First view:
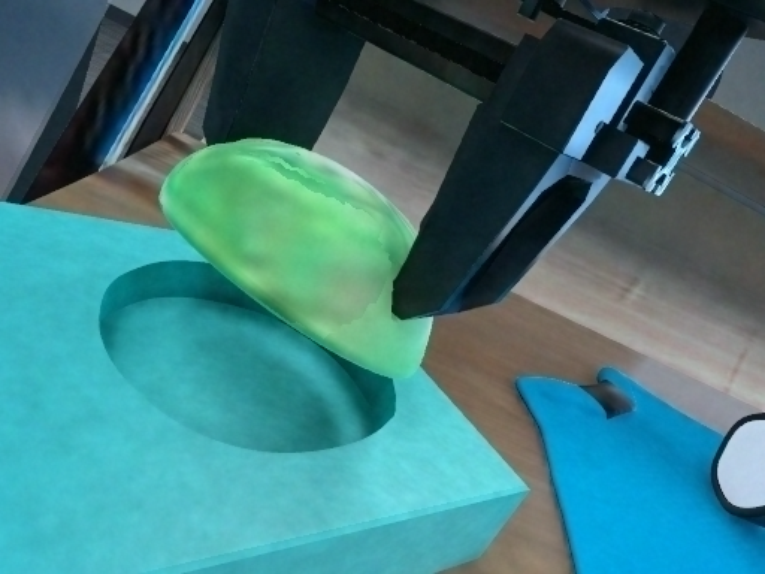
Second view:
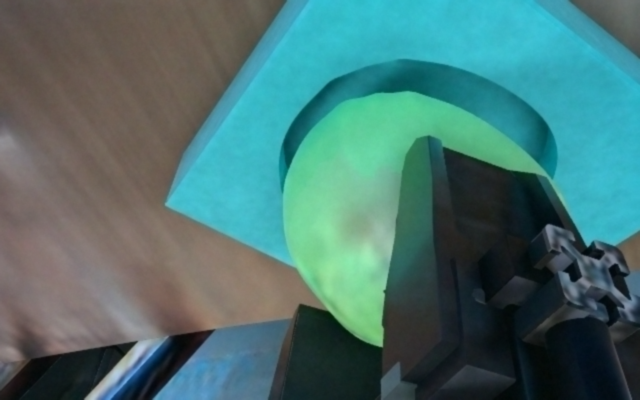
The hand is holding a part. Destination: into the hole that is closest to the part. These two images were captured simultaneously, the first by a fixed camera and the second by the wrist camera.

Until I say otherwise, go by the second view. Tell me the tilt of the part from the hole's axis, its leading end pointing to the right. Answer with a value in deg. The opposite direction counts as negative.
+18

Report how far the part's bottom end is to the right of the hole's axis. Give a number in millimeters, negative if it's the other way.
+0.9

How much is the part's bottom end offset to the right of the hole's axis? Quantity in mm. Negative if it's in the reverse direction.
+0.9

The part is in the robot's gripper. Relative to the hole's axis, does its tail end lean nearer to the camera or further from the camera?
nearer

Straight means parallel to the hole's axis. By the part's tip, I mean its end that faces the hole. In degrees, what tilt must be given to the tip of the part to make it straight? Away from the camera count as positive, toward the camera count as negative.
-10°
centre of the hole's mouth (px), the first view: [258, 343]
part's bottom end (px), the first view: [283, 290]
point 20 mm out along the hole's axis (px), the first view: [294, 266]
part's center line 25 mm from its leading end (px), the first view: [356, 194]
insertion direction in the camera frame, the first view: [-0.44, 0.83, 0.35]
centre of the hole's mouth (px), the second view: [413, 176]
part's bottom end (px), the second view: [420, 215]
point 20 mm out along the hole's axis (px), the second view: [417, 234]
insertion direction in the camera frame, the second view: [0.06, -0.69, 0.72]
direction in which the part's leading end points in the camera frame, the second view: [0.40, -0.55, 0.74]
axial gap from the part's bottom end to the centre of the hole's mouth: 14.3 mm
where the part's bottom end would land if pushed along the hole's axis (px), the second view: [417, 175]
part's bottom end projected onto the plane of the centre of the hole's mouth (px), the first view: [257, 345]

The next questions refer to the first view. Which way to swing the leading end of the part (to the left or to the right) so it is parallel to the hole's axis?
right

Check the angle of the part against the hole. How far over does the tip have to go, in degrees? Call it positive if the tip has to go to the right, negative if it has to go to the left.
+12°
